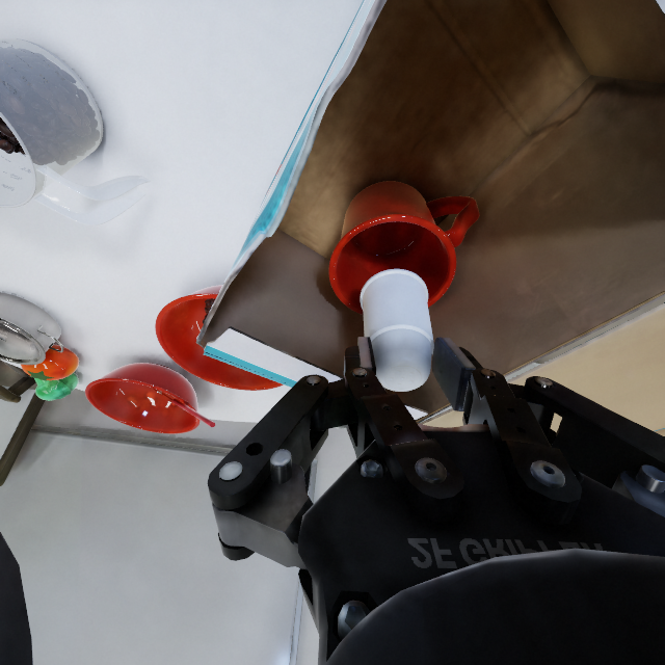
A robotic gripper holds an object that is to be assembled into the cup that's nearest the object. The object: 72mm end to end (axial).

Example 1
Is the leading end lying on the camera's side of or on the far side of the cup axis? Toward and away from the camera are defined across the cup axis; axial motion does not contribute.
far side
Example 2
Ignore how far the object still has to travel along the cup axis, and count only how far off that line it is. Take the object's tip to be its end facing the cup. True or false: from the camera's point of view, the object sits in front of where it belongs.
False
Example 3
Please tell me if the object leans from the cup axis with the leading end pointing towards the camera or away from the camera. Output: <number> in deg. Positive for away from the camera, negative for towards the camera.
+5
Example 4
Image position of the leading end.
[393, 296]
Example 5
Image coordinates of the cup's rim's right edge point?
[450, 267]
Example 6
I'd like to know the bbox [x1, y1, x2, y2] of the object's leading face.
[360, 267, 427, 322]
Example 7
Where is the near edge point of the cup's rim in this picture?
[385, 222]
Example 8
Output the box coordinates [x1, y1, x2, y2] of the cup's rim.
[334, 221, 450, 316]
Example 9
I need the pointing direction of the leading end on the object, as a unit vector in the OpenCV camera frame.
[0.08, -0.67, 0.74]
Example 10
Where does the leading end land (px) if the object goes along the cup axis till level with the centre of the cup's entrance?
[391, 279]
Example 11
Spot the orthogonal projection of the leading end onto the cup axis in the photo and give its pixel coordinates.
[392, 293]
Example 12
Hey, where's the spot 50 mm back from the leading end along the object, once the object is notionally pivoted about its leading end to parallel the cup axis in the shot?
[398, 353]
